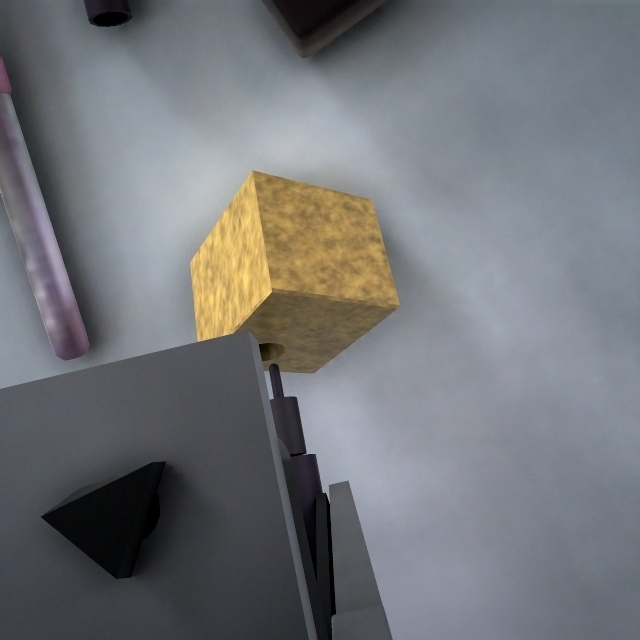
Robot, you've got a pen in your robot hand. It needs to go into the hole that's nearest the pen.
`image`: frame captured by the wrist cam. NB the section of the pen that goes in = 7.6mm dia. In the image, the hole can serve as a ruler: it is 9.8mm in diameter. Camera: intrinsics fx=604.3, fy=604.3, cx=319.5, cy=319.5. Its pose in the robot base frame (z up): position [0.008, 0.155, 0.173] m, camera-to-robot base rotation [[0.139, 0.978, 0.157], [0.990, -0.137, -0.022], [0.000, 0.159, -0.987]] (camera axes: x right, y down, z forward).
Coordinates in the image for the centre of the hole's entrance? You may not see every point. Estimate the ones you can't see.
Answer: (263,352)
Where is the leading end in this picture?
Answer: (273,363)
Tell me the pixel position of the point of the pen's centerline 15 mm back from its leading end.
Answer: (284,432)
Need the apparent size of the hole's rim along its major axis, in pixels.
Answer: 45 px
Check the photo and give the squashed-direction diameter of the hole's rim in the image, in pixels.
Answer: 18 px
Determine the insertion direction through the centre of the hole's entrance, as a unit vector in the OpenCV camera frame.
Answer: [-0.17, -0.89, 0.43]
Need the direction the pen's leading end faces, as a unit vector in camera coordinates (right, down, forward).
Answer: [-0.19, -0.94, 0.28]
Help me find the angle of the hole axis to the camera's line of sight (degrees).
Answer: 67°
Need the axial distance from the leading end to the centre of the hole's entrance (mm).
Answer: 3 mm
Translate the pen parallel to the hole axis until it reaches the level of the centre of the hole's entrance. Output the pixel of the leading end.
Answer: (271,351)
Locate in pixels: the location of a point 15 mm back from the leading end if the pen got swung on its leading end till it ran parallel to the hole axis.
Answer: (283,430)
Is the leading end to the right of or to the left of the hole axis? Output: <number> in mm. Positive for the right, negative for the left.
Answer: +2
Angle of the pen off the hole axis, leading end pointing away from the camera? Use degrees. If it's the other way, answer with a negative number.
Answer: -9
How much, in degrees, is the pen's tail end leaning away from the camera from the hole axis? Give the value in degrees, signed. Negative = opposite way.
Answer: +9
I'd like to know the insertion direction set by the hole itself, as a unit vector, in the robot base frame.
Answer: [-0.82, -0.06, -0.56]
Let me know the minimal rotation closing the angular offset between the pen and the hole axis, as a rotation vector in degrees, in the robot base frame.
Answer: [1, -9, 0]
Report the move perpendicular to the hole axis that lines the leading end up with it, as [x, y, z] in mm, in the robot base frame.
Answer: [0.0, -1.7, 0.2]
